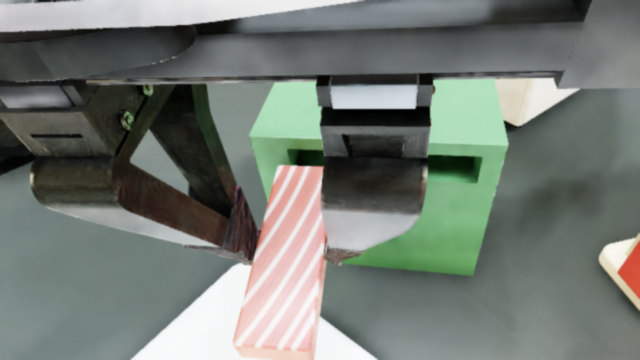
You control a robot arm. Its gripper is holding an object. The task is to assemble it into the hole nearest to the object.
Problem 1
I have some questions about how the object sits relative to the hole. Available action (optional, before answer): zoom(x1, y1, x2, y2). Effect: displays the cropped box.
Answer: zoom(150, 20, 490, 360)
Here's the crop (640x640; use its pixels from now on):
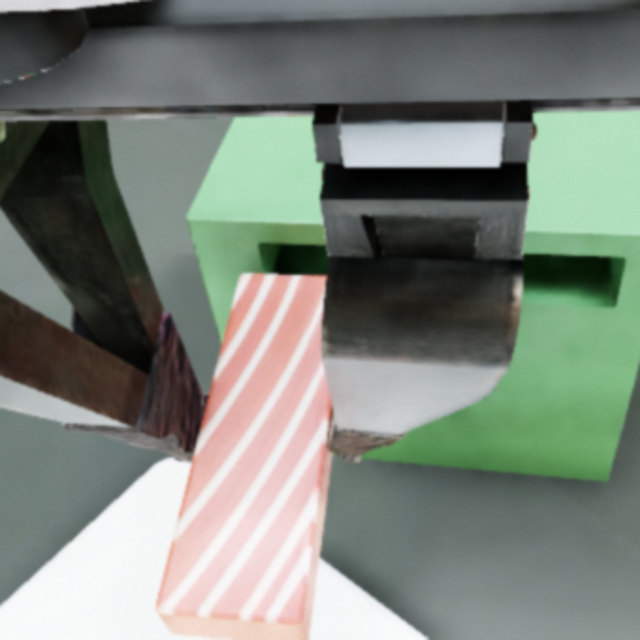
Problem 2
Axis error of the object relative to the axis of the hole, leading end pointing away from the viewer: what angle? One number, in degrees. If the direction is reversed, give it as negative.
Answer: -3
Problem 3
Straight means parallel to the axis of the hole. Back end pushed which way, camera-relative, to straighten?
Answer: Toward the camera.
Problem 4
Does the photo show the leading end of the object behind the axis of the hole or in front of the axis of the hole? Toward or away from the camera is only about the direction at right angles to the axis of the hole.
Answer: behind
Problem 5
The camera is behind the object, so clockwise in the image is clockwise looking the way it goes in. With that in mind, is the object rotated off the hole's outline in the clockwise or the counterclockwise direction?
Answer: It's rotated off in the clockwise direction.
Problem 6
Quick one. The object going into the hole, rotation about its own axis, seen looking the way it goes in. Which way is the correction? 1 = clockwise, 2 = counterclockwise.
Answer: 2
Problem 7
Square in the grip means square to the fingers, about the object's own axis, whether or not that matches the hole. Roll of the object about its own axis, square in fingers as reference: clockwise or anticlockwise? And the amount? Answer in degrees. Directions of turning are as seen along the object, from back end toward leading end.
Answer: 1° clockwise
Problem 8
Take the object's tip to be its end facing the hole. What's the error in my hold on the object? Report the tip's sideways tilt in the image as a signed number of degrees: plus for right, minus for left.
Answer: -4°
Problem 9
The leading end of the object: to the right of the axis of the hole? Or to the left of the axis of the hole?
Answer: left
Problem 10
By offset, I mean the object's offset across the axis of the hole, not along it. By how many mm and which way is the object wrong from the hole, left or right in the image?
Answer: 4.2 mm left
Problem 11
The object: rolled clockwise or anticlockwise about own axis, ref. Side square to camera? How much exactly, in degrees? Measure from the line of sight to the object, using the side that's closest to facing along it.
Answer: 13° anticlockwise
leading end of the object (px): [296, 289]
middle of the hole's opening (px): [321, 269]
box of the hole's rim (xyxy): [257, 242, 384, 296]
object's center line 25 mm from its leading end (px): [279, 380]
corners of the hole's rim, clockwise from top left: [257, 242], [380, 247], [384, 296], [267, 289]
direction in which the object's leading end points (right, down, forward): [0.12, -0.75, 0.65]
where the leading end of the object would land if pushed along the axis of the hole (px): [299, 278]
